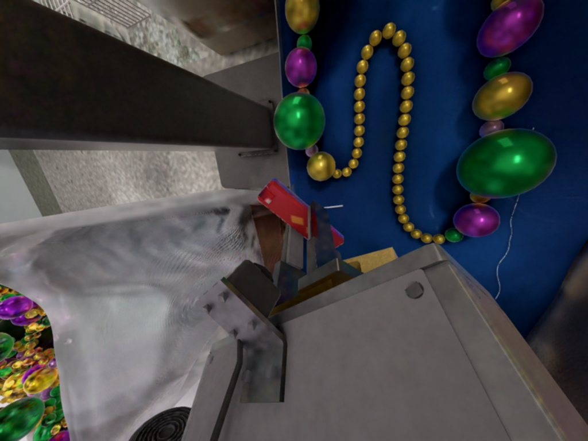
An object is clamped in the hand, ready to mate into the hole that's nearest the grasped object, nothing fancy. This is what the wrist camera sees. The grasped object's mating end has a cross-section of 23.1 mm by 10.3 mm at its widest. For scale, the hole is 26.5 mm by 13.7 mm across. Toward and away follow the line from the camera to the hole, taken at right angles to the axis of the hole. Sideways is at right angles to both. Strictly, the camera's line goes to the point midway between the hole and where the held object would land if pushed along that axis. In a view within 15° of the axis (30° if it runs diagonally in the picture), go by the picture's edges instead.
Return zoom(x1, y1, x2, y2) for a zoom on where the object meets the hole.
zoom(230, 170, 380, 320)
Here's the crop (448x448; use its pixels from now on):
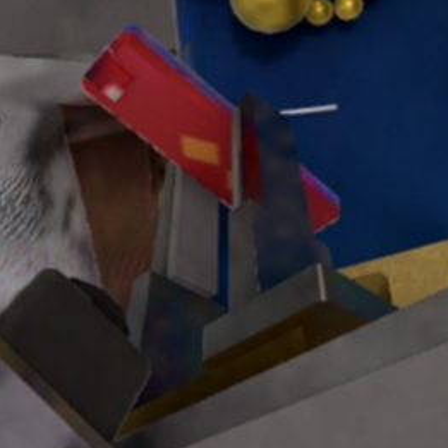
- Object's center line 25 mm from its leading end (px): (253, 177)
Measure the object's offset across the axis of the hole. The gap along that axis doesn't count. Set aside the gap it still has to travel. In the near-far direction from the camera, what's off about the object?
It's too far from the camera.
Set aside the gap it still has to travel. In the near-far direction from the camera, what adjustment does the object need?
Move it nearer the camera.
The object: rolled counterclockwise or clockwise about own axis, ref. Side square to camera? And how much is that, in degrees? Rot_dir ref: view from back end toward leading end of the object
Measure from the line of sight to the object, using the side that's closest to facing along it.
Clockwise, 32°
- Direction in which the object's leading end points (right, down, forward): [0.75, 0.61, 0.27]
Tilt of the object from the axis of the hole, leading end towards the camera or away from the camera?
Towards
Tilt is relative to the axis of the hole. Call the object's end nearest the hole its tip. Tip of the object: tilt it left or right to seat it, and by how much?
Left by 8°
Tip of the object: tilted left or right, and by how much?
Right by 8°
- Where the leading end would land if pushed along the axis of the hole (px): (349, 268)
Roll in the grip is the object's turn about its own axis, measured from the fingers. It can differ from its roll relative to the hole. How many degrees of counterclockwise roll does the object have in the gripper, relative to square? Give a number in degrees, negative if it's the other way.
+1
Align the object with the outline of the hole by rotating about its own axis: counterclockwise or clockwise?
Clockwise
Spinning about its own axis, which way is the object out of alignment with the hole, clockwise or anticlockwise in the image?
It's out anticlockwise.
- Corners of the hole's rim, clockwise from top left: (308, 289), (386, 269), (394, 309), (311, 328)
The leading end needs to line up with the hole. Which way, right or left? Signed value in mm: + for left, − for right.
+6.7
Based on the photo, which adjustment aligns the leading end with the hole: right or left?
Left
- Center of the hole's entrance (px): (348, 299)
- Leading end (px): (313, 227)
